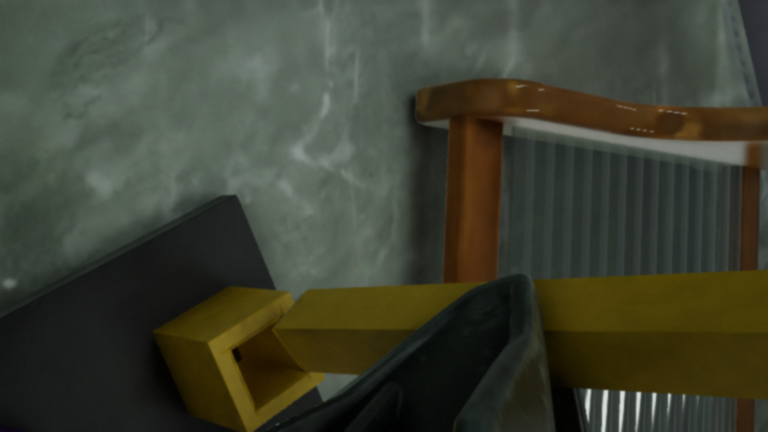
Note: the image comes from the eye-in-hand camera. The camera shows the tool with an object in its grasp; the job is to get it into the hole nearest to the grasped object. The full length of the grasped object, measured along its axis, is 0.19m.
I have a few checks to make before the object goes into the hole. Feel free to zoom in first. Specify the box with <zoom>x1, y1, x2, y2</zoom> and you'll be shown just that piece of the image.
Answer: <zoom>160, 162, 430, 432</zoom>
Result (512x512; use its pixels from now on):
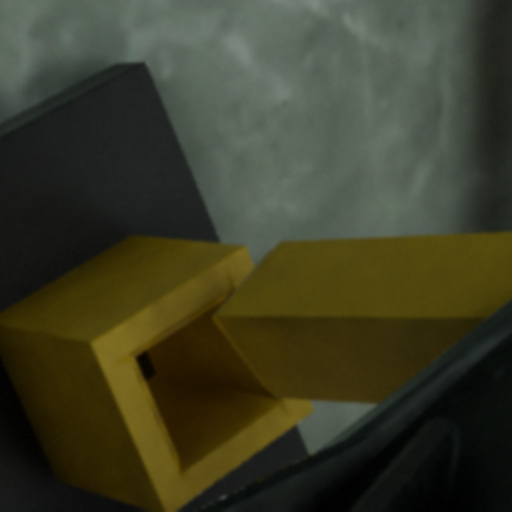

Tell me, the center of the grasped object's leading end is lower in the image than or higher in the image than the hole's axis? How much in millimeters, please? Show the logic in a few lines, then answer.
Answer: Leading end at (265, 319), hole at (207, 378)
Gap along the axis ≈ 12.2 mm
Pushed straight in, it lands at (213, 311)
Its miss has a component of 67.4 px up in the image
Scale that way ≈ 7.71 px/mm
Offset = 67.4 / 7.71 = 8.7 mm
Final answer: higher, 8.7 mm

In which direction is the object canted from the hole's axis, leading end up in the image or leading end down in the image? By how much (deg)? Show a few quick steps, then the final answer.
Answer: Leading end at (265, 319)
30 mm back along its center line: (428, 320)
If it were straight, that would be at (414, 341)
The difference has a component of 23.4 px up in the image
At about 8.89 px/mm, that's 23.4 / 8.89 = 2.6 mm
Its back end leans asin(2.6 / 30) = 5° that way, so its leading end points down in the image
Final answer: down, 5°

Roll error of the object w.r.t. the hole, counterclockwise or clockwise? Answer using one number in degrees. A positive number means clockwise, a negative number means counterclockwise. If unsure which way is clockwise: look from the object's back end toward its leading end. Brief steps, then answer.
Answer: Across its leading end, its midline runs from (237, 281) to (292, 356)
Matched to the hole, that would run from (245, 273) to (284, 363)
So it's rolled about 14° counterclockwise
Final answer: -14

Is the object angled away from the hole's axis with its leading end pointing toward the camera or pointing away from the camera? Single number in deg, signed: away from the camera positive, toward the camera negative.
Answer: -3

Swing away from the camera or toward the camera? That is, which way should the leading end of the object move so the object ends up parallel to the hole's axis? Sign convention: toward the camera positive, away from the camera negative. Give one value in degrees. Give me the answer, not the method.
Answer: -3
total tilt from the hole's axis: 6°
